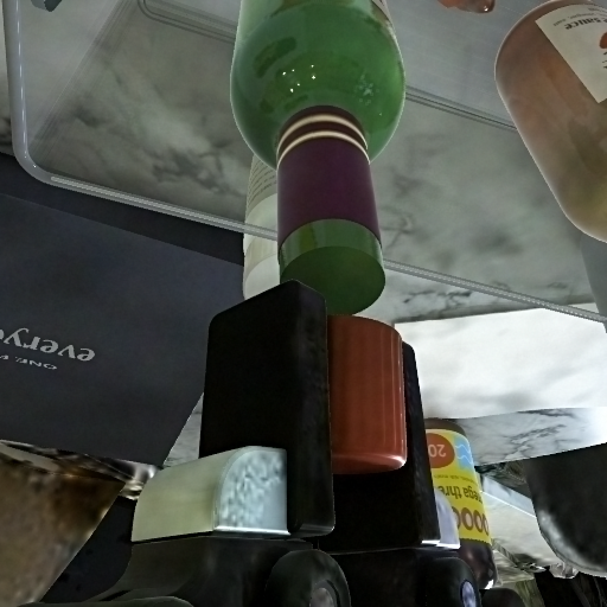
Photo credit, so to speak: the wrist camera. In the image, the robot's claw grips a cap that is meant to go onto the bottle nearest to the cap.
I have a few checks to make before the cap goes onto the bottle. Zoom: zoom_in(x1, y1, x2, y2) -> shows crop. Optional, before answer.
zoom_in(237, 150, 607, 520)
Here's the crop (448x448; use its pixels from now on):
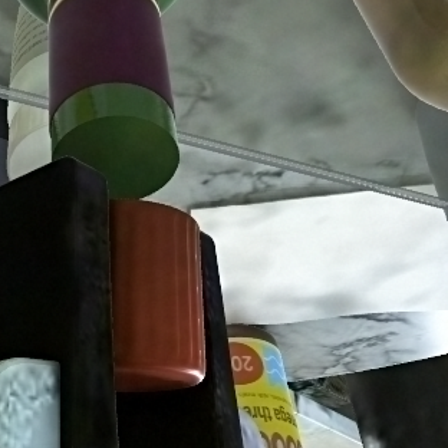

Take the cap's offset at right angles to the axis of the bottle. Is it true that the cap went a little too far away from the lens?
Yes

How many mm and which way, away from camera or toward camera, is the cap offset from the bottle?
2 mm away from the camera.

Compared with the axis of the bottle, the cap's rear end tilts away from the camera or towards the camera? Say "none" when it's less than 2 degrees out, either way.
away

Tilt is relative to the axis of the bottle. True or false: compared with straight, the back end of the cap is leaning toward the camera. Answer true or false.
false

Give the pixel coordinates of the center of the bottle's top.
(115, 163)

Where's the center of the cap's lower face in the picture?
(118, 230)

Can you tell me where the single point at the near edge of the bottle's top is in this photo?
(111, 115)

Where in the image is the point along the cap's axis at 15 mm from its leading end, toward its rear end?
(116, 330)

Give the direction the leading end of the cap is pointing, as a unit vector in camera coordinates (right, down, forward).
[0.04, -0.90, 0.43]

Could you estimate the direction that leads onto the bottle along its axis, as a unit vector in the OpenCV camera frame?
[-0.02, -0.75, 0.66]

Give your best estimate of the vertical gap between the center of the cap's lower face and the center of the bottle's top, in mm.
12

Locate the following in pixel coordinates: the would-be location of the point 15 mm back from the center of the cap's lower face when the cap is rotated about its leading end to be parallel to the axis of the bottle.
(124, 319)

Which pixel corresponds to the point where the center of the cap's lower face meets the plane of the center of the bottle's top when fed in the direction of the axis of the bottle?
(113, 169)

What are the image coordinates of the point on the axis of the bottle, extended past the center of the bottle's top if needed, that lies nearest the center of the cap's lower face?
(119, 223)
